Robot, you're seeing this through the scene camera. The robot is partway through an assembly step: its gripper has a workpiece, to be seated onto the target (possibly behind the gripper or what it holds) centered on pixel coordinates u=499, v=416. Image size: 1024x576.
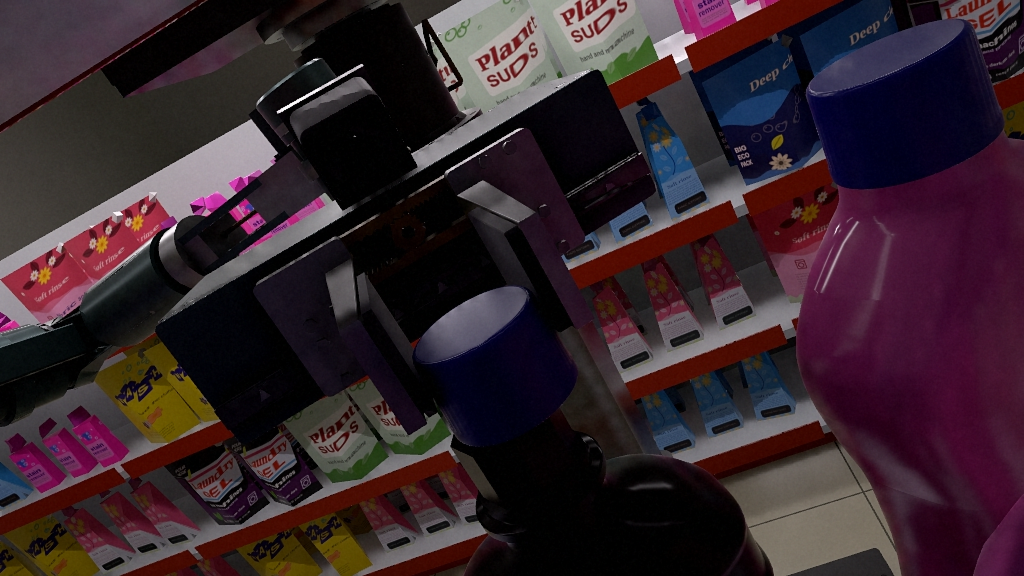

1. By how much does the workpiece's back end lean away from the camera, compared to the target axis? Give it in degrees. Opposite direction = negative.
1

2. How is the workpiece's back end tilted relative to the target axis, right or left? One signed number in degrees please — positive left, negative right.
0

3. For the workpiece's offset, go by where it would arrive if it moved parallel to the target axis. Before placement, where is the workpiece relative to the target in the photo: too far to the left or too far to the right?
It's too far to the right.

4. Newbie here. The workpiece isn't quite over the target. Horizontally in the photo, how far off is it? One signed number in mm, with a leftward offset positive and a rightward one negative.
-5 mm
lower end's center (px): [515, 397]
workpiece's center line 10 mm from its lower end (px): [491, 359]
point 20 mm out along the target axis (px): [451, 338]
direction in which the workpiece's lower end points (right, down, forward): [0.46, 0.82, 0.34]
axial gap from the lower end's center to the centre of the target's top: 0.2 cm
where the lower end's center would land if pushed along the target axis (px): [519, 404]
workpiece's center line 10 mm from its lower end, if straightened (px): [492, 359]
